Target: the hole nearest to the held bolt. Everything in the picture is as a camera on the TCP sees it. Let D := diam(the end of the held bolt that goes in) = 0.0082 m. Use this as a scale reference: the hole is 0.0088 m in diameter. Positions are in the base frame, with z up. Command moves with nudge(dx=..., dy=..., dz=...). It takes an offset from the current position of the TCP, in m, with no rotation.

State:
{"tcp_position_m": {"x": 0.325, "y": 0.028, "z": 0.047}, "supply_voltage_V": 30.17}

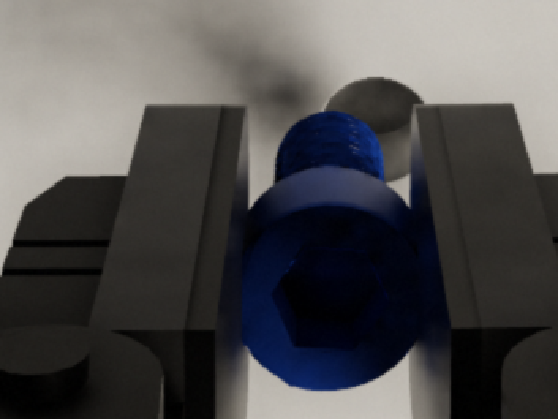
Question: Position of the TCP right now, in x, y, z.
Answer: {"x": 0.325, "y": 0.028, "z": 0.047}
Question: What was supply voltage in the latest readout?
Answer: 30.17 V
